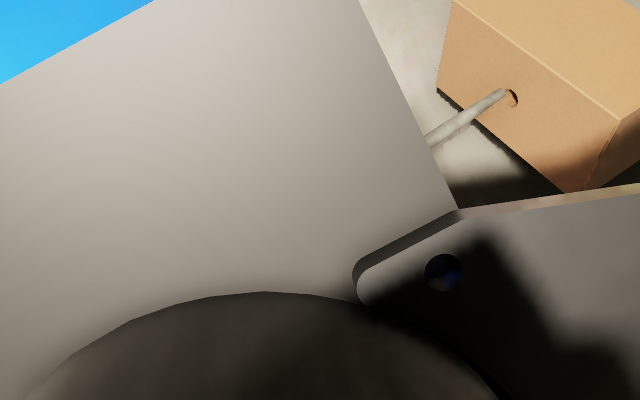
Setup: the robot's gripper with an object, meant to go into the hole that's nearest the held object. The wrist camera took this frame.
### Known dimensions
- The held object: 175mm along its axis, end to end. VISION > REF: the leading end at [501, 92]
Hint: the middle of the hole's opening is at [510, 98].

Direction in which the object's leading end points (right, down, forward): [0.79, -0.52, 0.33]
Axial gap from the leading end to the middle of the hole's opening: 1 mm
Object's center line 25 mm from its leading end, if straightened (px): [438, 127]
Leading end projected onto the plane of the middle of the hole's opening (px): [504, 91]
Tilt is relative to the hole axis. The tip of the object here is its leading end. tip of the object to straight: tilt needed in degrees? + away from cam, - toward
+2°
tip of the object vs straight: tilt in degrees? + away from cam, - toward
-2°
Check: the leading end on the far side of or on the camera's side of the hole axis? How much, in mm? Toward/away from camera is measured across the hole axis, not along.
Far side, 1 mm
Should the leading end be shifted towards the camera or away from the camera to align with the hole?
Towards
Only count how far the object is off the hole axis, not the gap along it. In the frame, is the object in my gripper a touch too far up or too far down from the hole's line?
up
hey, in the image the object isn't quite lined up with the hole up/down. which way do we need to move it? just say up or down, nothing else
down
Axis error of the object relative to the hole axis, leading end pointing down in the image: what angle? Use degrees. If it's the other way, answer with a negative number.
-4
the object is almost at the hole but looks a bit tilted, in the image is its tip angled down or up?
its tip is angled up.
